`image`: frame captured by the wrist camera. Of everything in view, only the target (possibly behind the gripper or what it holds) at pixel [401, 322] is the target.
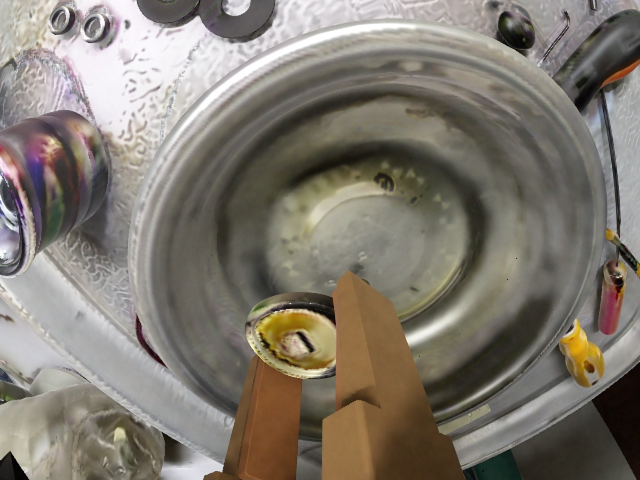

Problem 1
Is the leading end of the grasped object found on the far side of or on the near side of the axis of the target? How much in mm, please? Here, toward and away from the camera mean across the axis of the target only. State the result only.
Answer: near side, 7.3 mm
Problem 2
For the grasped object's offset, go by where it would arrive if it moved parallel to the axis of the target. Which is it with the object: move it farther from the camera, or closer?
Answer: Move it farther from the camera, 7.3 mm.
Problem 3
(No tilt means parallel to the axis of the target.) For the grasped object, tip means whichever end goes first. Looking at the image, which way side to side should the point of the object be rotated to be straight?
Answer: Left
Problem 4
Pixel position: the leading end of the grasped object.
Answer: [303, 333]
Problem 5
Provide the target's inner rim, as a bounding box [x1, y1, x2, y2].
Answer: [156, 59, 590, 434]
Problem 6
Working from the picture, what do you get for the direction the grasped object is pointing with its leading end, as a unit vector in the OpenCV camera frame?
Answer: [0.01, -0.47, 0.88]
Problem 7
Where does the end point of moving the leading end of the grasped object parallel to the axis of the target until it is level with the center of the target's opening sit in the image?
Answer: [303, 321]
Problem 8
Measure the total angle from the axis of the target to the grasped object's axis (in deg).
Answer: 4 degrees
